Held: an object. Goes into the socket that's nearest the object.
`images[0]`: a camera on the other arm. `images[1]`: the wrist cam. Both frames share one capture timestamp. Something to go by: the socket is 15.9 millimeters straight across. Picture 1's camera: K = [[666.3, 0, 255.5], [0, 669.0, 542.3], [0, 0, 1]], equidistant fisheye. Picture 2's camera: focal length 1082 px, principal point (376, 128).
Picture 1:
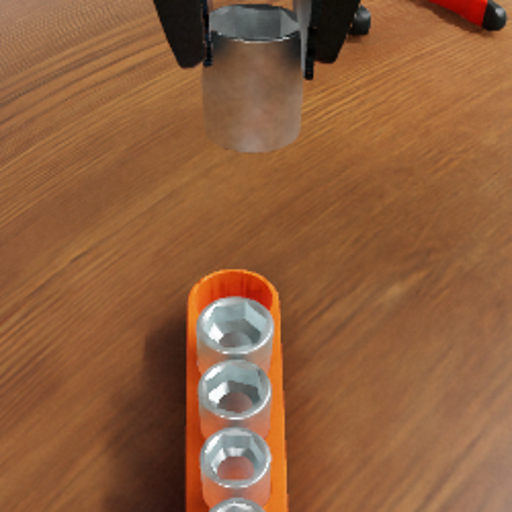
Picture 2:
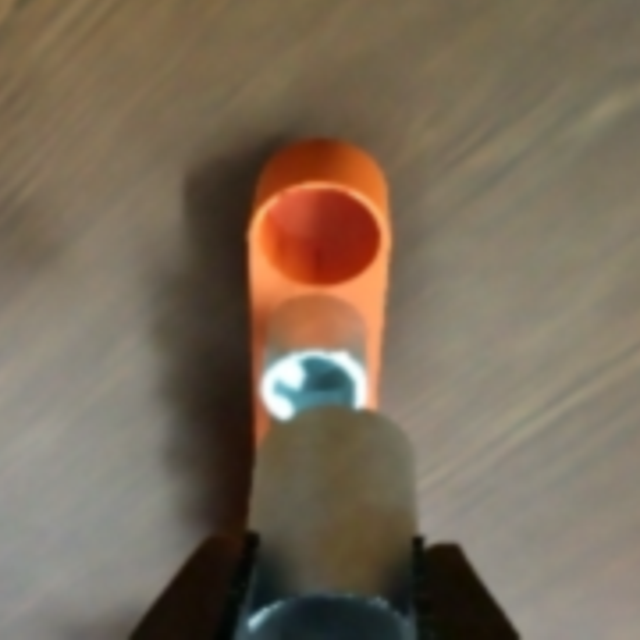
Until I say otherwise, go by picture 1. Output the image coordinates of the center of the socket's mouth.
(233, 298)
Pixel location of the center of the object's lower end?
(251, 129)
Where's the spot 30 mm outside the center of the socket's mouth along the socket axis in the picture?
(232, 182)
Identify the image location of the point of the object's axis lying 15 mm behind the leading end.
(254, 51)
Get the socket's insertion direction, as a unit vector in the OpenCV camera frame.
[-0.02, 0.38, 0.93]
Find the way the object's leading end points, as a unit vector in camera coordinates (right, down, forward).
[-0.03, 0.37, 0.93]
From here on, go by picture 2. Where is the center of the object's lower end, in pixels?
(335, 458)
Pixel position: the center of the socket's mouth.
(319, 238)
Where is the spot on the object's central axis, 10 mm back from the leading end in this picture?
(333, 542)
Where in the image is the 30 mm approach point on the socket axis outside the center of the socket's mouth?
(308, 403)
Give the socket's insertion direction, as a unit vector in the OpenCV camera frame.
[-0.01, -0.51, 0.86]
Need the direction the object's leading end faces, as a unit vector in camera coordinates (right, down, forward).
[-0.01, -0.51, 0.86]
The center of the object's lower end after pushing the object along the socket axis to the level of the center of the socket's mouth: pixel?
(342, 224)
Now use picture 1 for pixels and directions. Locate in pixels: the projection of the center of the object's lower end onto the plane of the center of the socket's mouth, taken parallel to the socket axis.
(247, 289)
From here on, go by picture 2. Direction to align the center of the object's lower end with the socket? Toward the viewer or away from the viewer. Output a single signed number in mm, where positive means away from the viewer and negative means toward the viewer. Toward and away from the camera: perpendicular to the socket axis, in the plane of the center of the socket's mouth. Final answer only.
2.4
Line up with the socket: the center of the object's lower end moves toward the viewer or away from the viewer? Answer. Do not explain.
Away
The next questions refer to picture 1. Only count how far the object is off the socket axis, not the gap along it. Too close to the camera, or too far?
Too far.
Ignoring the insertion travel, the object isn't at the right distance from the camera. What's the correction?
Bring it closer to the camera.
